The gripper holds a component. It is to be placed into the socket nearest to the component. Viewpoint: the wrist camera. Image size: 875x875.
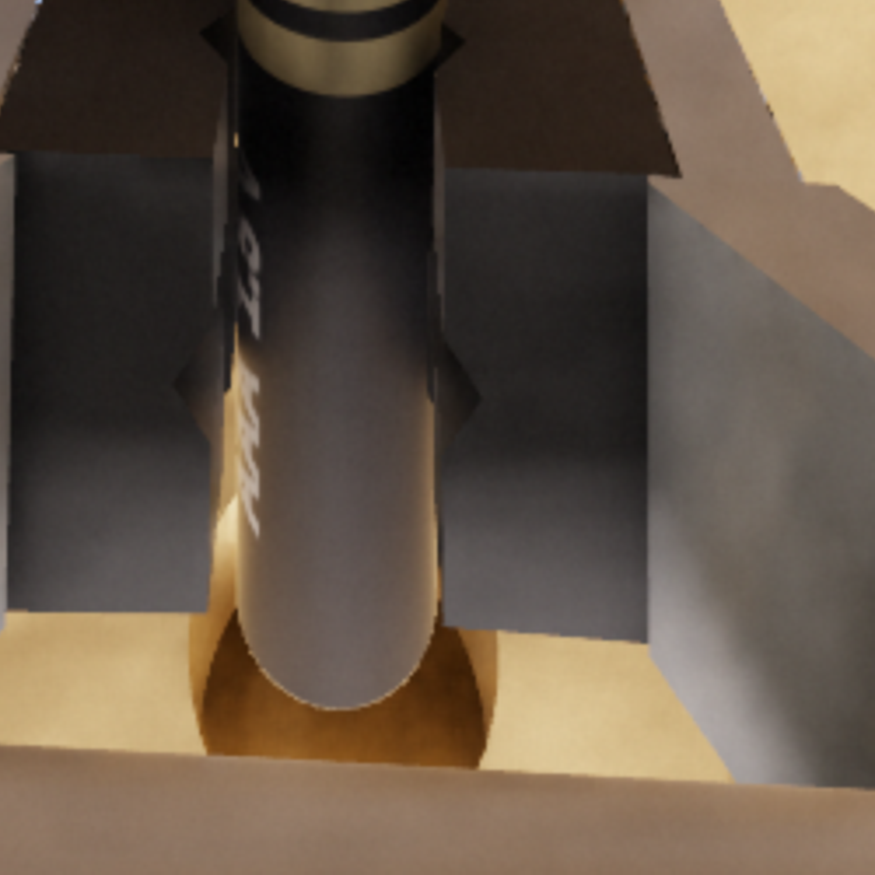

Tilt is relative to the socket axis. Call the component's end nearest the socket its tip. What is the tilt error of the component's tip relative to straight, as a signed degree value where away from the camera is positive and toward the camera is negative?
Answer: -22°
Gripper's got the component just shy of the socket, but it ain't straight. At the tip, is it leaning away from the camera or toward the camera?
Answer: Toward
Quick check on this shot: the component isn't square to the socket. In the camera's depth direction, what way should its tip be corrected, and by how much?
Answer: Away from the camera, 22°
